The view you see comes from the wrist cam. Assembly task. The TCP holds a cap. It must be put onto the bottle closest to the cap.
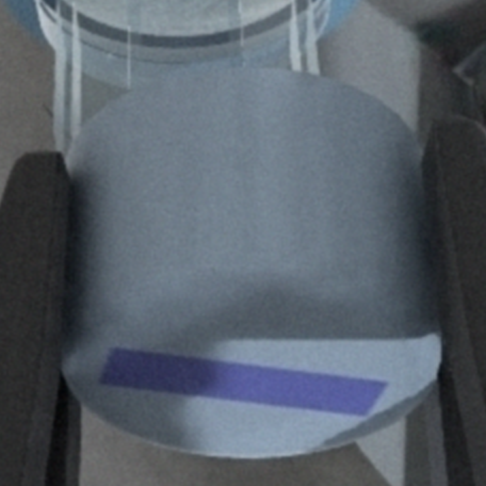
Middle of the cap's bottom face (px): [242, 179]
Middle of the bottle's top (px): [189, 155]
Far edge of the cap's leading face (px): [245, 274]
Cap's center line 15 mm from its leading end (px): [249, 349]
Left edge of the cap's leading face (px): [64, 183]
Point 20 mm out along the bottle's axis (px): [198, 393]
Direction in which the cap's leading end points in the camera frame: [0.03, -0.73, 0.68]
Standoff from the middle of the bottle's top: 2.0 mm
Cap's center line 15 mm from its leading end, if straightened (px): [254, 356]
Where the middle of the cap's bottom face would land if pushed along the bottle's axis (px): [241, 158]
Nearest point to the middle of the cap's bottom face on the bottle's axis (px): [190, 177]

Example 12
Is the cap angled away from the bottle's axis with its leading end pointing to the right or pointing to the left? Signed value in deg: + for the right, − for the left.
1.3

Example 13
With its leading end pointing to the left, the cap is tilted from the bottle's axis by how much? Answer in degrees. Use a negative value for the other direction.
-1.3

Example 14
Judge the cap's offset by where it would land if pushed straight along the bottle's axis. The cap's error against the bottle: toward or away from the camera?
Away

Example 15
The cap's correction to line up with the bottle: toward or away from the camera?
Toward

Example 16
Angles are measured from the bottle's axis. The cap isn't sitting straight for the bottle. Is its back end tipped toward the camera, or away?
Toward
